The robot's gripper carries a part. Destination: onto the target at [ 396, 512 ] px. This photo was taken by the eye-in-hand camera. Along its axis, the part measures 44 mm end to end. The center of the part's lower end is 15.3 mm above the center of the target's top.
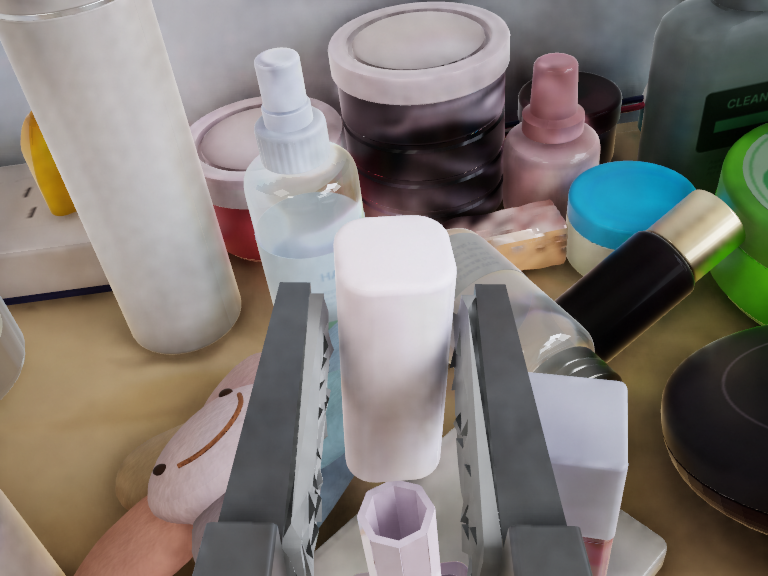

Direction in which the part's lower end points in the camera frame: [0.00, 0.74, 0.68]
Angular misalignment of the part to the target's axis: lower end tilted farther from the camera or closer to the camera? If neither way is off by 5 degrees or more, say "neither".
neither
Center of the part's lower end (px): (391, 442)
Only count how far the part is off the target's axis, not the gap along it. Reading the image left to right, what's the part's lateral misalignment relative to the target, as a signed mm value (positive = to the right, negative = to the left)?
+1.0 mm
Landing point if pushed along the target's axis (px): (398, 492)
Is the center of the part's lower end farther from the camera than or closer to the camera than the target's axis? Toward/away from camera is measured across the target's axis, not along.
Farther
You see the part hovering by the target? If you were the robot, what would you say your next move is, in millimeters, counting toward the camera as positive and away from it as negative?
+4.1 mm
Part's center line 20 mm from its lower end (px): (392, 365)
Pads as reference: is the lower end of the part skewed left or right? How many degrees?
0 degrees
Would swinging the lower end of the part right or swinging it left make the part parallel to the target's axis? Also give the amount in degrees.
6 degrees right
